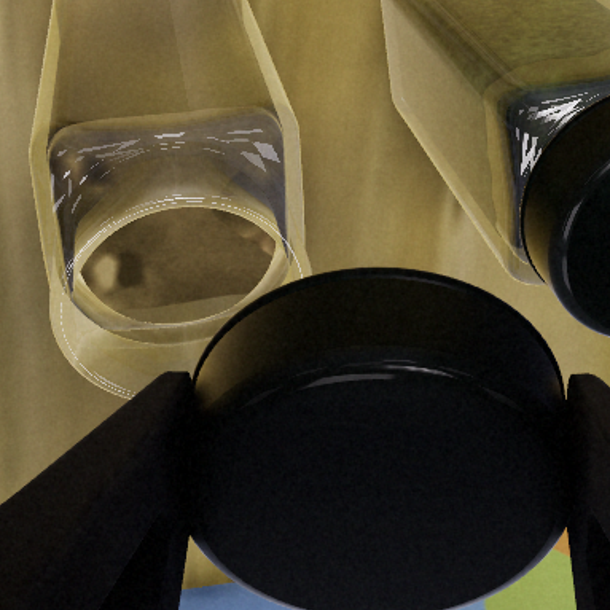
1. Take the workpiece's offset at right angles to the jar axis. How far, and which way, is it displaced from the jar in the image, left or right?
20.7 mm right
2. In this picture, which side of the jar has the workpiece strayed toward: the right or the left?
It has strayed toward the right.
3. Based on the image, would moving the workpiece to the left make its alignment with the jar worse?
No
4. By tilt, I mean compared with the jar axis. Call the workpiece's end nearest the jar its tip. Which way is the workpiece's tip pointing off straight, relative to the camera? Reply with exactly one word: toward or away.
toward
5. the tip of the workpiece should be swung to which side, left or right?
left
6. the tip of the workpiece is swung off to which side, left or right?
right
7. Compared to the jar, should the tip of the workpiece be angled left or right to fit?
Left.
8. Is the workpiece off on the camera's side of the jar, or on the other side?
the camera's side
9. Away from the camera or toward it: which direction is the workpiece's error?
Toward the camera.
